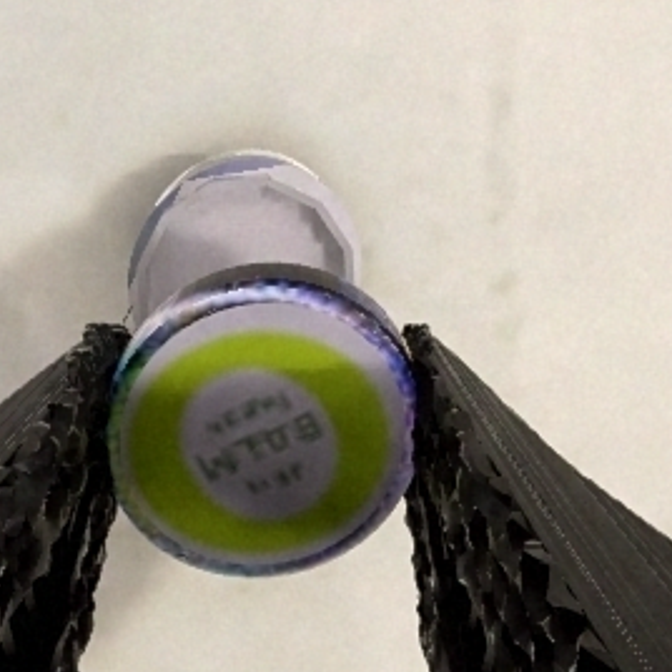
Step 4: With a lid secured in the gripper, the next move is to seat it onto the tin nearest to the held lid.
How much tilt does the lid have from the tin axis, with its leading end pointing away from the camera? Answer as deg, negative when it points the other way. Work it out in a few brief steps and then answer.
Leading end at [263, 408]
10 mm back along its center line: [261, 456]
If it were straight, that would be at [269, 448]
The difference has a component of 6.7 px farther from the camera
At about 8.0 px/mm, that's 6.7 / 8.0 = 0.8 mm
Its rear end leans asin(0.8 / 10) = 5° that way, so its leading end points closer to the camera
So: -5
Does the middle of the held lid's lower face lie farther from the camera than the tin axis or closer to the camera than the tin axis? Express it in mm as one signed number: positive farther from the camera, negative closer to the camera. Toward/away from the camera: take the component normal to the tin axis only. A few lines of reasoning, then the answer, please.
Leading end at [263, 408], tin at [247, 286]
Gap along the axis ≈ 18.6 mm
Pushed straight on, it lands at [256, 353]
Its miss has a component of 67.2 px farther from the camera
Scale that way ≈ 6.05 px/mm
Offset = 67.2 / 6.05 = 11.1 mm
So: 11.1
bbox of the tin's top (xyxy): [136, 178, 354, 391]
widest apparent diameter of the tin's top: 223 px
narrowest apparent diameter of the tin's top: 211 px
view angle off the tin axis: 17°
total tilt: 8°
